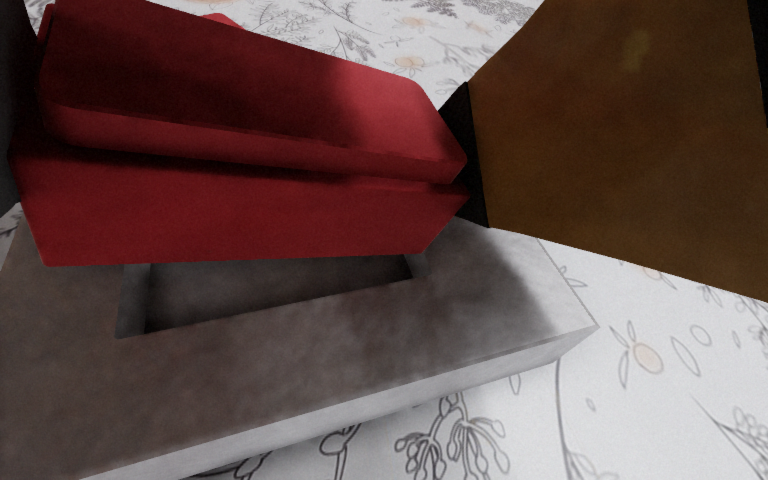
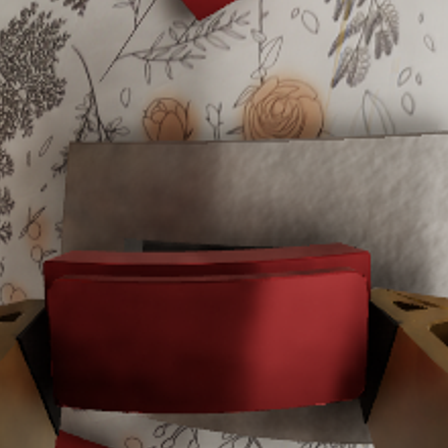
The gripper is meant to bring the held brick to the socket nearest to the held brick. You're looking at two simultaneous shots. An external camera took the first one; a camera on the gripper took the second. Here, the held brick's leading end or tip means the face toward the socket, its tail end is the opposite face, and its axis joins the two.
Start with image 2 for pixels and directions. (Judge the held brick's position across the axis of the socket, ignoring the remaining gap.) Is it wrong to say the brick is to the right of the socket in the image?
Yes

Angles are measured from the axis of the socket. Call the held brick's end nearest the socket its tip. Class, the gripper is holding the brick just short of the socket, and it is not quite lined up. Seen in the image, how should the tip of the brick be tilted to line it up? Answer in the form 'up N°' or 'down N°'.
down 4°

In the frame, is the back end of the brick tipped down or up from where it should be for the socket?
down

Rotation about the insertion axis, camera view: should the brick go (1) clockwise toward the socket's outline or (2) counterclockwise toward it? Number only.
1

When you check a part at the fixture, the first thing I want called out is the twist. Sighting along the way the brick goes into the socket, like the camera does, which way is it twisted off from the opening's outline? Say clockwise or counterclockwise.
counterclockwise

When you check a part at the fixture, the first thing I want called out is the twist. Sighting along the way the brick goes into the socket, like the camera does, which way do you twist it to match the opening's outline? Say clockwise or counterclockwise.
clockwise

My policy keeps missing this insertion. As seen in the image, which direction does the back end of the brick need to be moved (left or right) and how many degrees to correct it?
Left, 19 degrees

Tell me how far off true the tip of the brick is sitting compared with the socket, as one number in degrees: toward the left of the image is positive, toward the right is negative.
19°

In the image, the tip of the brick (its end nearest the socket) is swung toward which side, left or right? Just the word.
left
